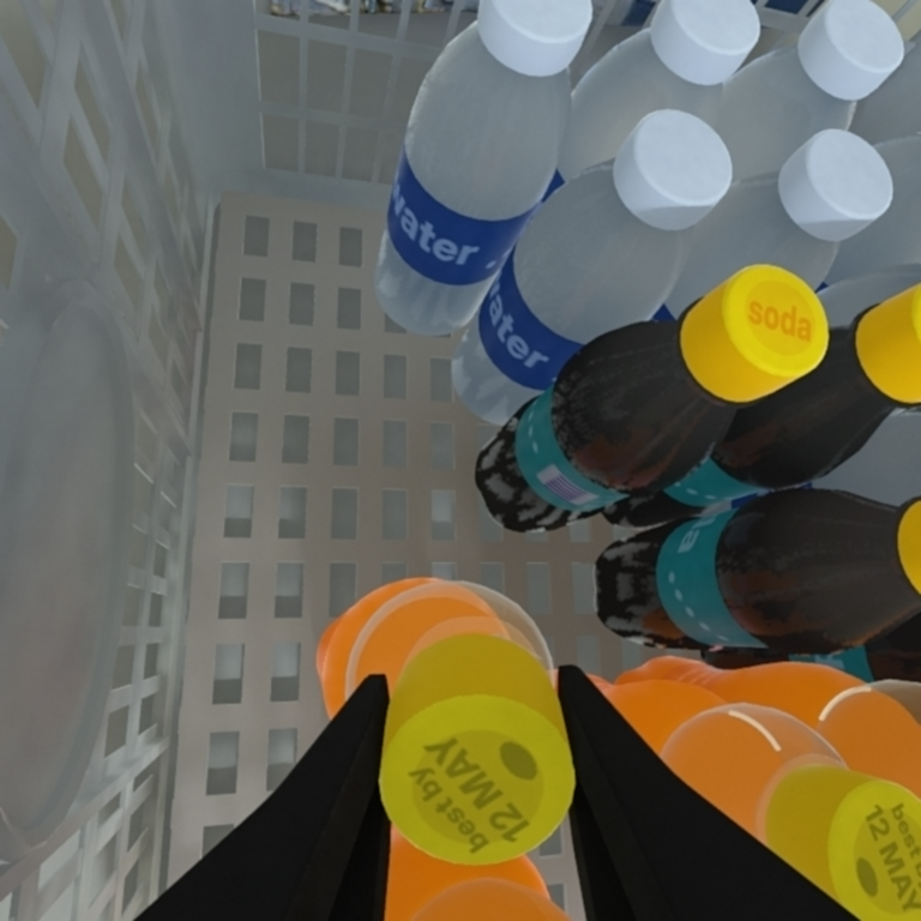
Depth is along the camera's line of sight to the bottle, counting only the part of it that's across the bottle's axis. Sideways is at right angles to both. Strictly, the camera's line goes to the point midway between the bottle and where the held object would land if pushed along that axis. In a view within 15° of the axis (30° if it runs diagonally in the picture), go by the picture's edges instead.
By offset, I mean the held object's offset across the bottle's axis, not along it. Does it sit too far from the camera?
No.
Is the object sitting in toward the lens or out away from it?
in
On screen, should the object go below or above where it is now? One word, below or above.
above
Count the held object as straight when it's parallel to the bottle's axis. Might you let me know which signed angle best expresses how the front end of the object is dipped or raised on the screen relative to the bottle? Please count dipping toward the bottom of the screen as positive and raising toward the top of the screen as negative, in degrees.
-29.7°
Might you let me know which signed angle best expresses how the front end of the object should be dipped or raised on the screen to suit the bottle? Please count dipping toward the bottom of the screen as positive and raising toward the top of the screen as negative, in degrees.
+29.7°
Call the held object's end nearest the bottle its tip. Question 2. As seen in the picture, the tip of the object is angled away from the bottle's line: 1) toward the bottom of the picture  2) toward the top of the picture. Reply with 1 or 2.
2
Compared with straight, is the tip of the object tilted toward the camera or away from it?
The tip is tilted 2.1° away from the camera.
